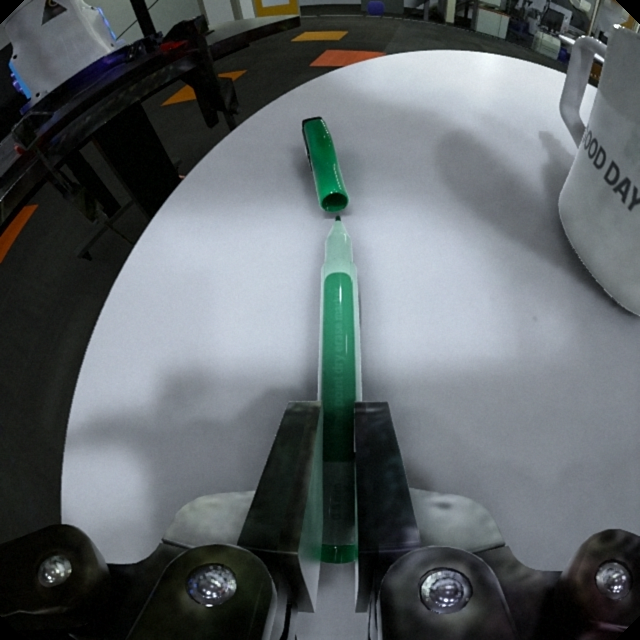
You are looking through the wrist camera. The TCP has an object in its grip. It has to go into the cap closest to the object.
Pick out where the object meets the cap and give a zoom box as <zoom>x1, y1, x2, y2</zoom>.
<zoom>290, 170, 410, 290</zoom>
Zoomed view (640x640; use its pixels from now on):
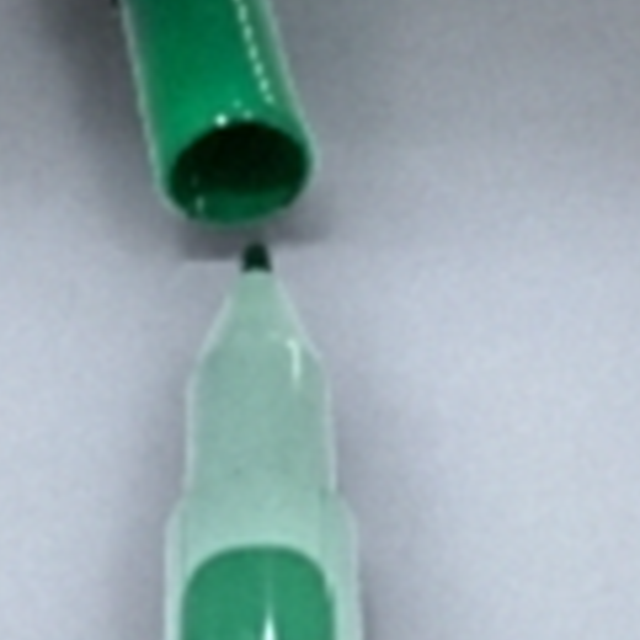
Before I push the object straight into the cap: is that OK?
Not yet. Swing the object's tail end 9° right and 8° farther from the camera, pivoting on its leading end. Shift the object 3 mm closer to the camera. Then guide it straight in.
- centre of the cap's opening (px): (238, 173)
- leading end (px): (255, 235)
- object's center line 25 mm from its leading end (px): (261, 530)
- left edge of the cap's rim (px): (170, 191)
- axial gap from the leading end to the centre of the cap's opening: 3 mm
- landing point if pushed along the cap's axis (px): (246, 203)
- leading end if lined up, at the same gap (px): (247, 205)
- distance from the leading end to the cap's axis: 3 mm
